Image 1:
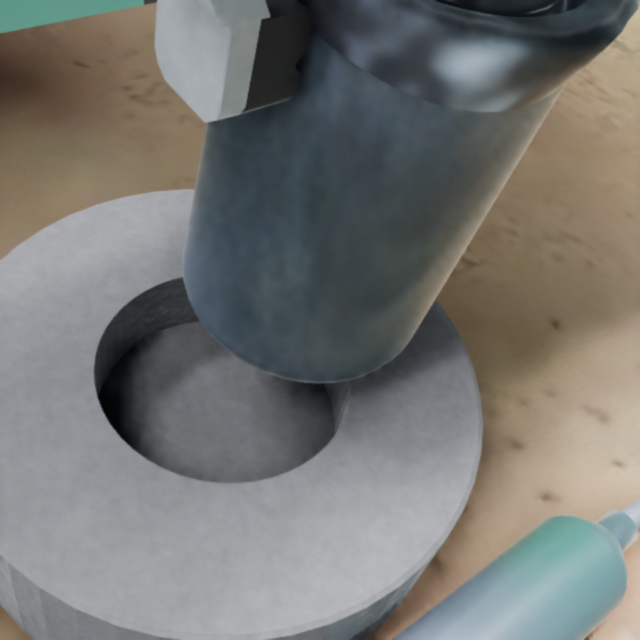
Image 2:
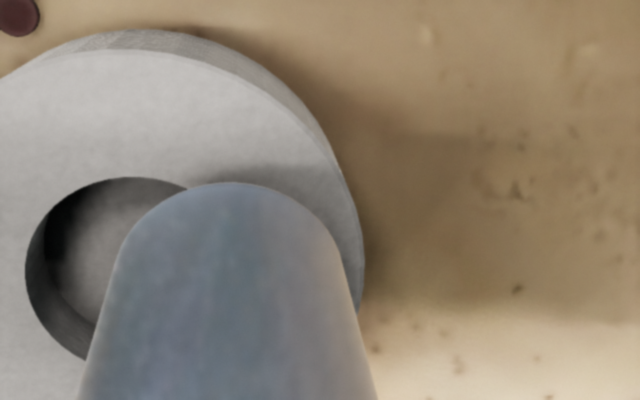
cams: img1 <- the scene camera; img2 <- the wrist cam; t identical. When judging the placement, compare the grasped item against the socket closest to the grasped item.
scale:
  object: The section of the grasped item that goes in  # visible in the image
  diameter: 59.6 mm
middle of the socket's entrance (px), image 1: (226, 368)
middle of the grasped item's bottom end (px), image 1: (301, 285)
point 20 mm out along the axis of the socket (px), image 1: (235, 314)
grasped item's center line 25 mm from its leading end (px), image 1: (327, 216)
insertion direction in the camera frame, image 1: [-0.19, 0.63, 0.75]
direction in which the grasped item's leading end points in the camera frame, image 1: [-0.25, 0.58, 0.78]
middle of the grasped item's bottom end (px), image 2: (230, 279)
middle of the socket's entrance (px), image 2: (138, 280)
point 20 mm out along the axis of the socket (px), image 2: (128, 316)
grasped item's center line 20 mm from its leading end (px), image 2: (230, 323)
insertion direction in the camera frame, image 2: [-0.10, -0.35, 0.93]
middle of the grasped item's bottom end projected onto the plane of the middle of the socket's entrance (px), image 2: (231, 263)
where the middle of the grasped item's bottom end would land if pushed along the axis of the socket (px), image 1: (294, 311)

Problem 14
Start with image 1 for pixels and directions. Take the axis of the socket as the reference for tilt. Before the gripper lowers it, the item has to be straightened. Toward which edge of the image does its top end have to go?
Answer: Left

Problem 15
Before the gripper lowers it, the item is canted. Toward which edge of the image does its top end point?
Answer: Right

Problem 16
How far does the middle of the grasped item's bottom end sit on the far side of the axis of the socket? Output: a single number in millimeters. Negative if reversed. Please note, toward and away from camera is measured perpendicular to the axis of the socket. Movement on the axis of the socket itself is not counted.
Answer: 22.1

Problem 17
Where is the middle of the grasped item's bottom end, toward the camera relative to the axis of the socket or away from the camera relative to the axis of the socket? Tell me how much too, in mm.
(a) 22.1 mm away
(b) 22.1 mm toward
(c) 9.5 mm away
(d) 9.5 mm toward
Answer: a

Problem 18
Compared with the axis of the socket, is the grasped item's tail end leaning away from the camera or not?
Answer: no

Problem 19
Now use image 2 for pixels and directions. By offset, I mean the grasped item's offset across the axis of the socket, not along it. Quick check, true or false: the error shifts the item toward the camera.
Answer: True
